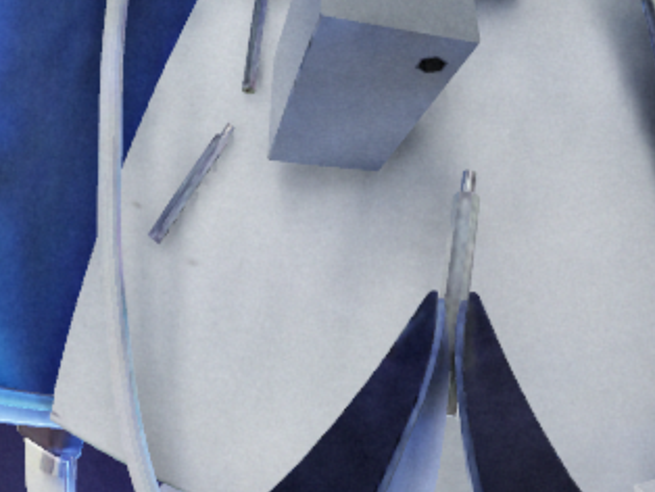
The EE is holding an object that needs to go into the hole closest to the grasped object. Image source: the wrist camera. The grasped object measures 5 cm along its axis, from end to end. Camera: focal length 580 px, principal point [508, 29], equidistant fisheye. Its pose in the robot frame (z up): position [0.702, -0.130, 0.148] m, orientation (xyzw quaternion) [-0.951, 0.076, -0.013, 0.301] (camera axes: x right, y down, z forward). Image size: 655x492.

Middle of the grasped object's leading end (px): [469, 173]
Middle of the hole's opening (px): [431, 65]
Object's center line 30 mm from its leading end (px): [452, 312]
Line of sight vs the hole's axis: 58°
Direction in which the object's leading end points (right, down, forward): [0.08, -0.73, 0.68]
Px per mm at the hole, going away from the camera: 2.4
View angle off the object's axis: 62°
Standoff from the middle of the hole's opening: 24.2 mm
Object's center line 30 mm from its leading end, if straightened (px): [490, 315]
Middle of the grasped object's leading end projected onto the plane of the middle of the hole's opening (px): [457, 74]
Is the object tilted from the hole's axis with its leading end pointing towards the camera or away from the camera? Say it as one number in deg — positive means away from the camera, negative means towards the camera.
7
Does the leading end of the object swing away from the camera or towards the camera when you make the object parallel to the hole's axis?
Towards
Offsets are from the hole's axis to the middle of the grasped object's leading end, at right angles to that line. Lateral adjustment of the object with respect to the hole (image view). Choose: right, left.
Left
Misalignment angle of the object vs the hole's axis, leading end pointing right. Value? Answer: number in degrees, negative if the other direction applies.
13
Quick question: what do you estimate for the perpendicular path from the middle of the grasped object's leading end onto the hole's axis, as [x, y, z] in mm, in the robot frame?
[-5.2, 0.0, 5.4]
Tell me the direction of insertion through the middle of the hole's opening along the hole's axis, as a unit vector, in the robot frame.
[0.00, 1.00, 0.00]
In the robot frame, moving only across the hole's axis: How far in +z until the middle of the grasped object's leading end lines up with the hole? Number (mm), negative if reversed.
5.4
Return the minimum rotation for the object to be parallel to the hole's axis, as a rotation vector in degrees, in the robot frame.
[8, 0, 13]
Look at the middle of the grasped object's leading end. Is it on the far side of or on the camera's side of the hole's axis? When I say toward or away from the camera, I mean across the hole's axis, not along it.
Far side
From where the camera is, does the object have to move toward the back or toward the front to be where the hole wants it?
front
